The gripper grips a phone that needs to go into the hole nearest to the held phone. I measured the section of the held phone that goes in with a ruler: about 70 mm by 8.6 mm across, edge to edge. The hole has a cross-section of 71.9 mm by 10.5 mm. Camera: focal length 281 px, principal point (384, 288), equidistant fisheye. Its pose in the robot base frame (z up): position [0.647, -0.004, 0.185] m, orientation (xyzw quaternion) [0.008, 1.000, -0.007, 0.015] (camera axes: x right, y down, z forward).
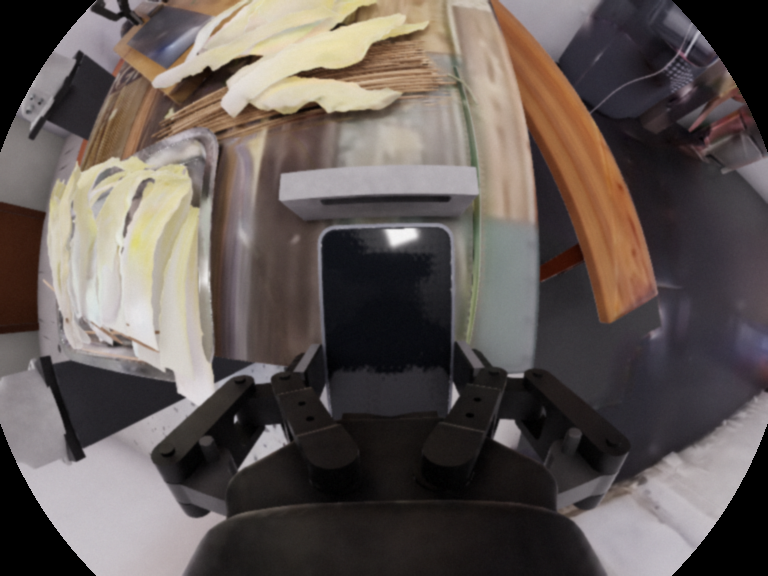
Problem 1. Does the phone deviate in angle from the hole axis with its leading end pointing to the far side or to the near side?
near side

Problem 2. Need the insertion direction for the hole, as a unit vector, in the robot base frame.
[0.00, -1.00, 0.00]

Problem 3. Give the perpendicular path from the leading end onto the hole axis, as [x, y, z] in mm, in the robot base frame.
[0.1, 0.0, -6.1]

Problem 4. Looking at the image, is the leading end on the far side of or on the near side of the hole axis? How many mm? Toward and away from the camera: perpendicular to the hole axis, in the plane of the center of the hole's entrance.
near side, 6.1 mm
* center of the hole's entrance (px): (385, 199)
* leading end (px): (385, 224)
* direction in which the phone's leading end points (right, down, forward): [-0.02, -1.00, -0.07]
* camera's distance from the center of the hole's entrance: 15.6 cm

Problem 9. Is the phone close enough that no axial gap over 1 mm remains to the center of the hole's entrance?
no
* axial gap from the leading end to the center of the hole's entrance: 15.6 mm
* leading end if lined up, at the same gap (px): (385, 226)
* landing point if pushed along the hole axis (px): (385, 195)
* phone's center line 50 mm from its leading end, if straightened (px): (387, 321)
